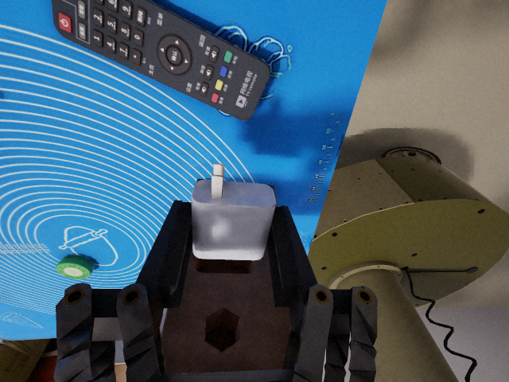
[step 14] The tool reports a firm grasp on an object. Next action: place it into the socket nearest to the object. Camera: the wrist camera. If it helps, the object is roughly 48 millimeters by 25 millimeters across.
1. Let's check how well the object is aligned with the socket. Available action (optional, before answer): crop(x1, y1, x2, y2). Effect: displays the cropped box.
crop(140, 150, 320, 330)
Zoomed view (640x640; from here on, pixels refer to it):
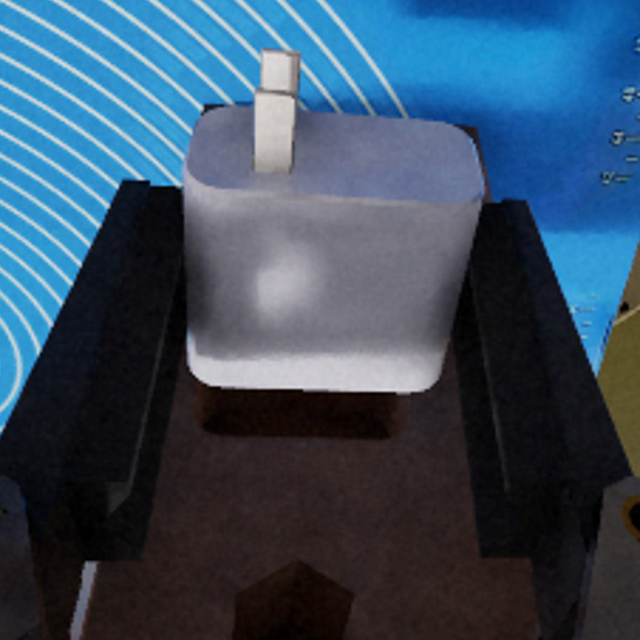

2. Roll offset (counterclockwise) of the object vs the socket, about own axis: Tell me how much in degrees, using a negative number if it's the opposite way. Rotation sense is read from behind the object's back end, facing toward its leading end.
0

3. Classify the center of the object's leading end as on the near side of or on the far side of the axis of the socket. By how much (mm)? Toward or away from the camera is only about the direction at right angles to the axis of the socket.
near side, 10.0 mm

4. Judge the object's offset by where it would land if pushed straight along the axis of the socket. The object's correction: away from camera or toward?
Away from the camera.

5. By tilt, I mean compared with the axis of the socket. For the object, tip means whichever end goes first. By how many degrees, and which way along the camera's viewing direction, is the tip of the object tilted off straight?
4° toward the camera

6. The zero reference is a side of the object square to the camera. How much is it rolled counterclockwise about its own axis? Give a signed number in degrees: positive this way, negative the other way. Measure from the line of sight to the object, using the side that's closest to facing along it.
+3

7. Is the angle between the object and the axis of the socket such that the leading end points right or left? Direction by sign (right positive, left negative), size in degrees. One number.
+1
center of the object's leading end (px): (318,338)
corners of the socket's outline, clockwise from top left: (204,336), (405,345), (412,440), (187,434)
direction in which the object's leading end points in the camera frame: [-0.13, 0.82, 0.56]
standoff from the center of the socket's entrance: 31.6 mm
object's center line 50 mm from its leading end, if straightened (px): (345,142)
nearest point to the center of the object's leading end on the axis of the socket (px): (316,298)
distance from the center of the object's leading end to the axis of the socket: 10.1 mm
